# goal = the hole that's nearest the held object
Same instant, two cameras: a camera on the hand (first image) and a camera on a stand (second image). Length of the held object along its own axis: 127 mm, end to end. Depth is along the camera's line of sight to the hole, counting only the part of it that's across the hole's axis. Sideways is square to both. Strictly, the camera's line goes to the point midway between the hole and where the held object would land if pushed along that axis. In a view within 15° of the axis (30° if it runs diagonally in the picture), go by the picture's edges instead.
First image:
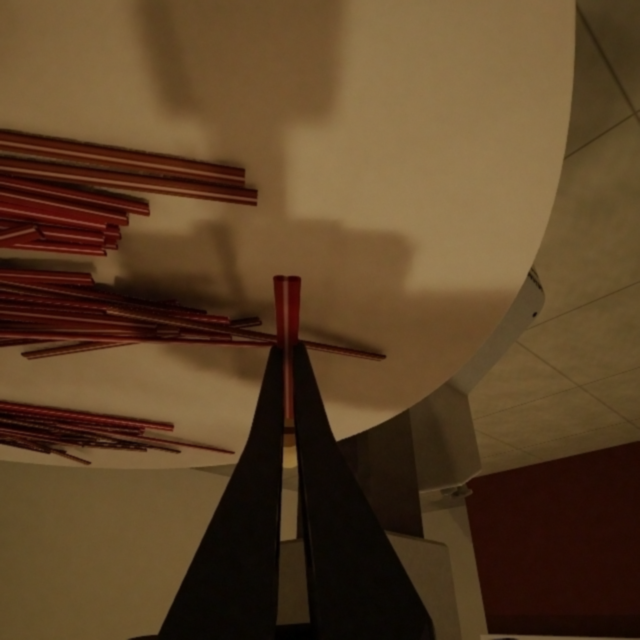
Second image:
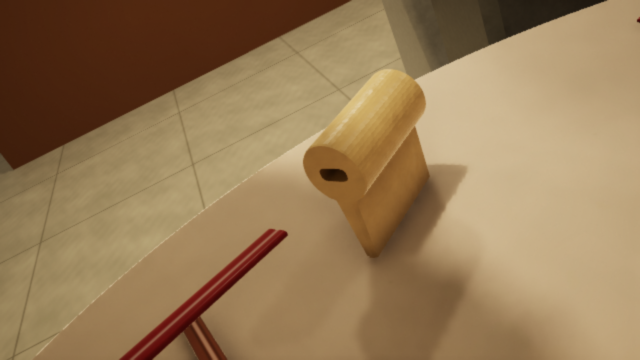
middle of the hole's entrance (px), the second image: (333, 175)
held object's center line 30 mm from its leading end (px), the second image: (181, 318)
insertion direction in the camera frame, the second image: [0.51, -0.62, 0.60]
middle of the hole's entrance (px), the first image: (288, 430)

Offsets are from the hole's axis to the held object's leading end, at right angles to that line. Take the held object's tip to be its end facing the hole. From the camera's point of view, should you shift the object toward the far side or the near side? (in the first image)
The far side

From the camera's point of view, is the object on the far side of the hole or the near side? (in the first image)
The near side
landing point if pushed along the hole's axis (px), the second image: (329, 169)
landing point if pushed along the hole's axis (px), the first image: (288, 434)
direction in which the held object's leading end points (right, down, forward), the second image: [0.57, -0.49, 0.66]
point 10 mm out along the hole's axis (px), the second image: (312, 200)
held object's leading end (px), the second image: (277, 232)
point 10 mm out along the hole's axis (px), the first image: (288, 423)
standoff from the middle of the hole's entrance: 23.5 mm
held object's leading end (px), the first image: (288, 416)

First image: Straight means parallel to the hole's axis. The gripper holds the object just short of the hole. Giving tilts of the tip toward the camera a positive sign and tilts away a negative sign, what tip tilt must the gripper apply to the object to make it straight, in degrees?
+9°

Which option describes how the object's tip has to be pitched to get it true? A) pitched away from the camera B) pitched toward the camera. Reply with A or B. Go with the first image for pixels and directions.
B

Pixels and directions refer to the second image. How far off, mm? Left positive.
1.7 mm

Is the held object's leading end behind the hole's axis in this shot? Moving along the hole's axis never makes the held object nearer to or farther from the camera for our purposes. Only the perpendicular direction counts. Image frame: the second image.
no
